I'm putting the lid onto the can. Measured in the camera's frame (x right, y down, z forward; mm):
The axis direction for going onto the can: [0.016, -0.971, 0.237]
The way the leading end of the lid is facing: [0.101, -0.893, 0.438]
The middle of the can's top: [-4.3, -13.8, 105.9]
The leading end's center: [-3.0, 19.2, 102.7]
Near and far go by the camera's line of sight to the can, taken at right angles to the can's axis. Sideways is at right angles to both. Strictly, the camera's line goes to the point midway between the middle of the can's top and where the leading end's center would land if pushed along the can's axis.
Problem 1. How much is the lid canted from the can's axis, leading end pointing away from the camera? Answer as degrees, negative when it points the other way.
12
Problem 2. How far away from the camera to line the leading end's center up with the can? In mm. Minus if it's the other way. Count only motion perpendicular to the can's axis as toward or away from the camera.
-4.6
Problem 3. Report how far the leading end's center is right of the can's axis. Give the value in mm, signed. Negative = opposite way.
2.0
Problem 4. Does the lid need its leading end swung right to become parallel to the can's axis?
no
